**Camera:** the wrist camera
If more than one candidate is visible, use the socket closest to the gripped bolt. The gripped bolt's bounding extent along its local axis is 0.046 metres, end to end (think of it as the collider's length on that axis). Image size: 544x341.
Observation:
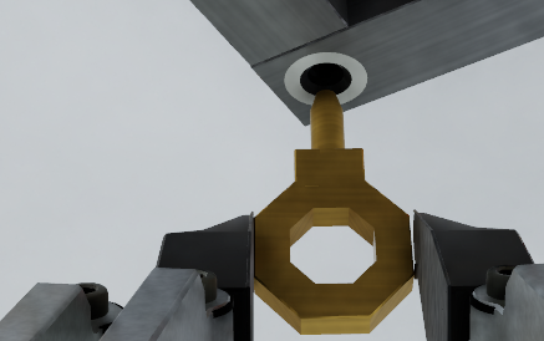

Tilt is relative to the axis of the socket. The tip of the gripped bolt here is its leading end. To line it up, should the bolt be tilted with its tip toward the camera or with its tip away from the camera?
Tilt it 4° with its tip away from the camera.

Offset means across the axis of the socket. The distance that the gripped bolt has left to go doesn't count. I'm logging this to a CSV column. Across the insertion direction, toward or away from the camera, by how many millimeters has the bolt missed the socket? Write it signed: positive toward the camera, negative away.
-3.3

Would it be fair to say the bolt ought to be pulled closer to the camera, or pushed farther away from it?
pulled
